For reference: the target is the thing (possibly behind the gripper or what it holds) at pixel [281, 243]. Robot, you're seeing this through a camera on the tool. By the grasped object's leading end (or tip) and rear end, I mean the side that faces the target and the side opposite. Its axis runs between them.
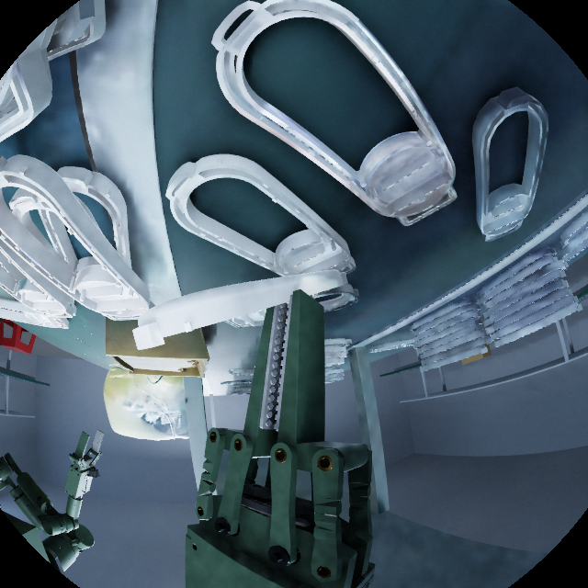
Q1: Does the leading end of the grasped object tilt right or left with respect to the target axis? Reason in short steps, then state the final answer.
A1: Leading end at [261, 286]
10 mm back along its center line: [265, 301]
If it were straight, that would be at [262, 300]
The difference has a component of 2.6 px right
At about 1.57 px/mm, that's 2.6 / 1.57 = 1.7 mm
Its rear end leans asin(1.7 / 10) = 10° that way, so its leading end points left
Answer: Left
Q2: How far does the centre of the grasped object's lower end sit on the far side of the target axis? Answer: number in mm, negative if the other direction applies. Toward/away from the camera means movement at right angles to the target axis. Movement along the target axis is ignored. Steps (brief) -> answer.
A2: Leading end at [261, 286], target at [281, 243]
Gap along the axis ≈ 34.6 mm
Pushed straight on, it lands at [258, 242]
Its miss has a component of 3.2 px to the near side
Scale that way ≈ 0.81 px/mm
Offset = 3.2 / 0.81 = 4.0 mm
Answer: -4.0
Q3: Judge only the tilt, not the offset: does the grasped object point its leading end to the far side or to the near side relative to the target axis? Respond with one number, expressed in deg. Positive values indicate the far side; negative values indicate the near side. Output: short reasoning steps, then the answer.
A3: Leading end at [261, 286]
10 mm back along its center line: [265, 301]
If it were straight, that would be at [262, 300]
The difference has a component of 2.3 px to the far side
At about 0.62 px/mm, that's 2.3 / 0.62 = 3.7 mm
Its rear end leans asin(3.7 / 10) = 22° that way, so its leading end points to the near side
Answer: -22
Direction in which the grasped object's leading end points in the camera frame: [-0.27, -0.96, 0.01]
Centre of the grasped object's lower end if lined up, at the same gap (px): [287, 286]
